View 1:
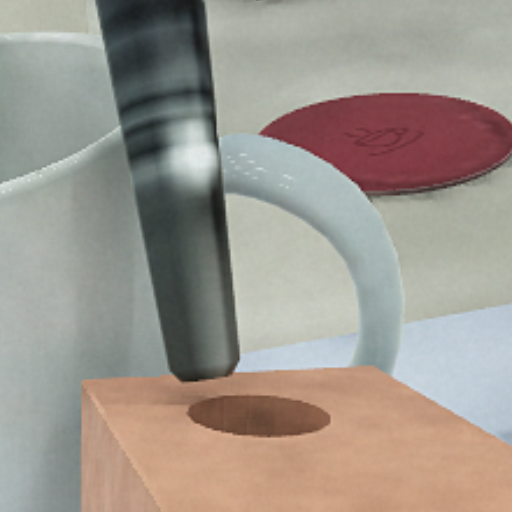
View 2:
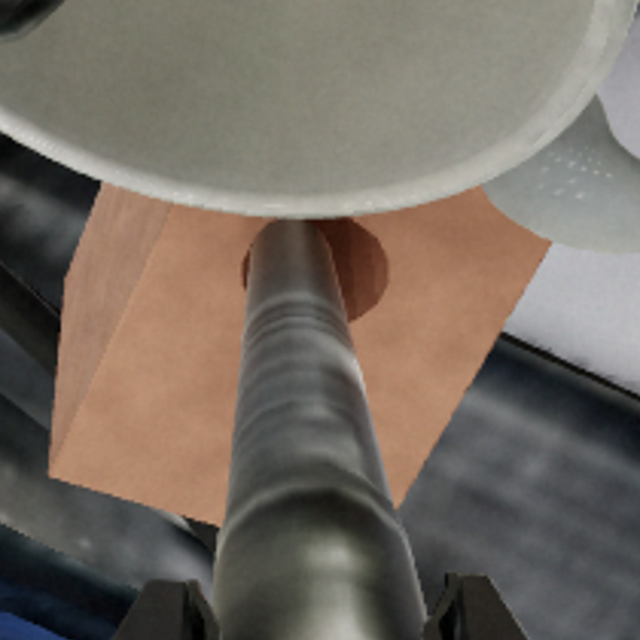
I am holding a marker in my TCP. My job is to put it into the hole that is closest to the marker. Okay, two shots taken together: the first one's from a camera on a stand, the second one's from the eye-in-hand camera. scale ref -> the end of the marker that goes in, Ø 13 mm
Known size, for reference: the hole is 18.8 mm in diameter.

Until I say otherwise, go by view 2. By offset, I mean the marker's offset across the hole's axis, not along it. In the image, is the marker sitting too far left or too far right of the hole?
Left
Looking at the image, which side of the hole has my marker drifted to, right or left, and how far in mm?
Left, 3.0 mm
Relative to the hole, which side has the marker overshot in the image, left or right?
Left
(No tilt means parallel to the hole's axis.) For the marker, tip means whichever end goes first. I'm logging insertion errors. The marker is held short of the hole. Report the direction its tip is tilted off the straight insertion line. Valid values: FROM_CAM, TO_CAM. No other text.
FROM_CAM
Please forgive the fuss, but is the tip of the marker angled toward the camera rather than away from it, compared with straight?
No
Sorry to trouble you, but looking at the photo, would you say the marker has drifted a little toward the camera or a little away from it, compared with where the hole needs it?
toward
